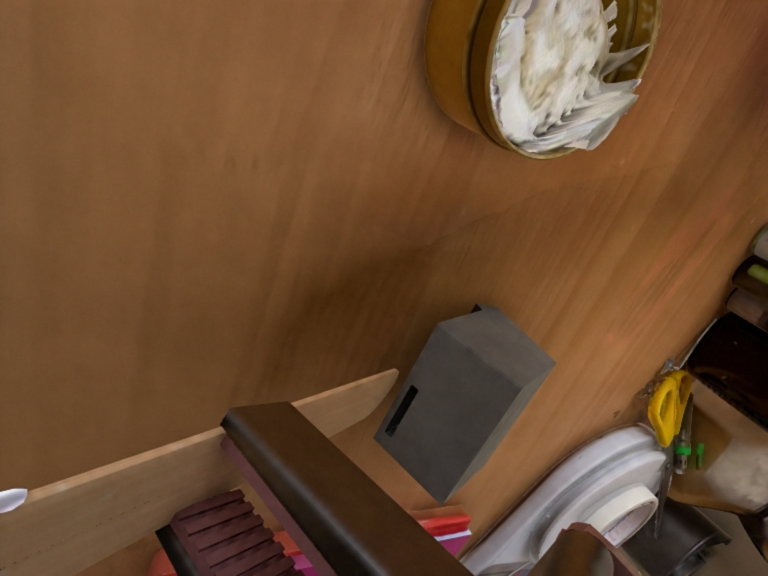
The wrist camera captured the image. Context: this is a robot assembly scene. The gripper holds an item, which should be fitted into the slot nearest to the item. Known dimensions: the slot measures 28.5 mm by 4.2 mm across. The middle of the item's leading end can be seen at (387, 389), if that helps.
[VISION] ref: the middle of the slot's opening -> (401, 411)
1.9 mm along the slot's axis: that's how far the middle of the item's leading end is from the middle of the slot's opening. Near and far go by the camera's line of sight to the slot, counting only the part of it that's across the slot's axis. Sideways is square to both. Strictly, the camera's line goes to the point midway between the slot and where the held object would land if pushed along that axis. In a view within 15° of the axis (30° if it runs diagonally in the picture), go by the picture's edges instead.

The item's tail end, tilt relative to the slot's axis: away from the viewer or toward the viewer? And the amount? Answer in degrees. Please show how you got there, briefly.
If it were straight, the item would be seen about 38° from end-on
It's seen about 21° from end-on
Its tail end leans 38 - 21 = 17° toward the viewer, so its leading end points away from the viewer
=> toward, 17°
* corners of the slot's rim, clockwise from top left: (411, 383), (419, 390), (390, 438), (384, 431)
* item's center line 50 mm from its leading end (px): (338, 411)
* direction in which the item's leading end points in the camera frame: [0.34, 0.05, 0.94]
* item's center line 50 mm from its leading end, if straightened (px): (307, 425)
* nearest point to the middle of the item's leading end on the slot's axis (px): (398, 413)
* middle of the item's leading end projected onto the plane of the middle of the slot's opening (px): (390, 388)
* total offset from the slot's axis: 10.9 mm
